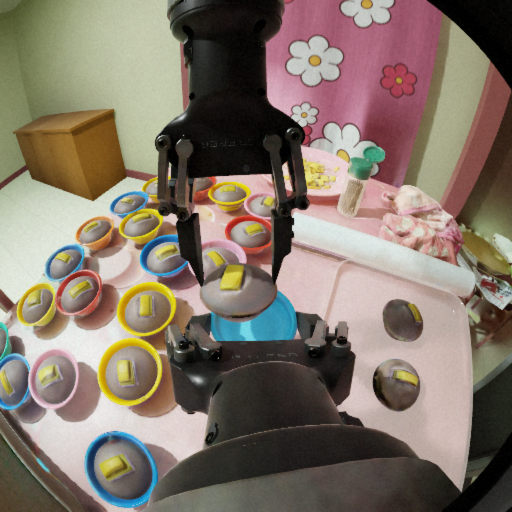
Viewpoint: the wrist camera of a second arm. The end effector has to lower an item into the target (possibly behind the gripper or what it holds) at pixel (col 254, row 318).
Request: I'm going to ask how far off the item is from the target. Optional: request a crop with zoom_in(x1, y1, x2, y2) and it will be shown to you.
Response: zoom_in(160, 190, 340, 370)
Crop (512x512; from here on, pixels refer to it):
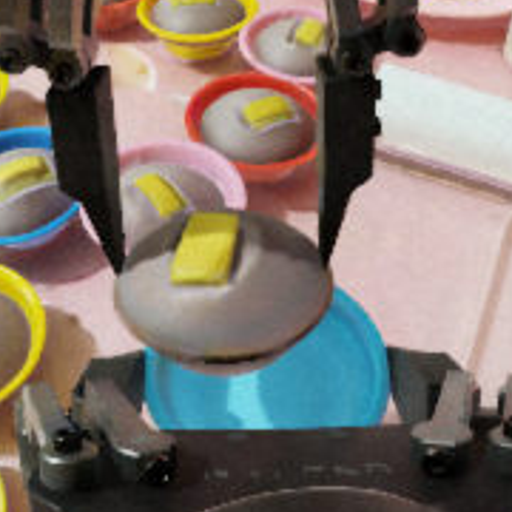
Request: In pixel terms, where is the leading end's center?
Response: [227, 327]
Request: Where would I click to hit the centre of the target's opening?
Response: [267, 364]
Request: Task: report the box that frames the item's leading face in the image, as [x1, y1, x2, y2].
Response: [157, 280, 297, 379]
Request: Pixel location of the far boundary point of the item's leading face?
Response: [231, 280]
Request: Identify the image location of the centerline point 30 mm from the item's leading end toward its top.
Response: [221, 248]
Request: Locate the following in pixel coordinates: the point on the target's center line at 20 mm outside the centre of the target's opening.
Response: [270, 328]
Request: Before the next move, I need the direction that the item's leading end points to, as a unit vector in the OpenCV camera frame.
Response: [0.02, 0.83, 0.55]
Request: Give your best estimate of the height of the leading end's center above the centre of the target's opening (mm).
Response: 9.3 mm
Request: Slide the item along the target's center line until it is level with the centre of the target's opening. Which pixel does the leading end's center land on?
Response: [228, 343]
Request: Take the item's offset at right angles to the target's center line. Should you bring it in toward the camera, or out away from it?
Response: In toward the camera
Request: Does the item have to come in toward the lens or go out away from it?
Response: in
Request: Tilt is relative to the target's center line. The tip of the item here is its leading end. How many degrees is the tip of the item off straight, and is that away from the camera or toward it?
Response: 12°, toward the camera
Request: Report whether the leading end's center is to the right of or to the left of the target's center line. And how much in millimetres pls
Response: left, 12.2 mm
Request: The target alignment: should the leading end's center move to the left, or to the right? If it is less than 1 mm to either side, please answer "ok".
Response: right
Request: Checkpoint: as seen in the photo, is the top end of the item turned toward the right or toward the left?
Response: left
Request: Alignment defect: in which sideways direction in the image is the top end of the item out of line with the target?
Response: Left
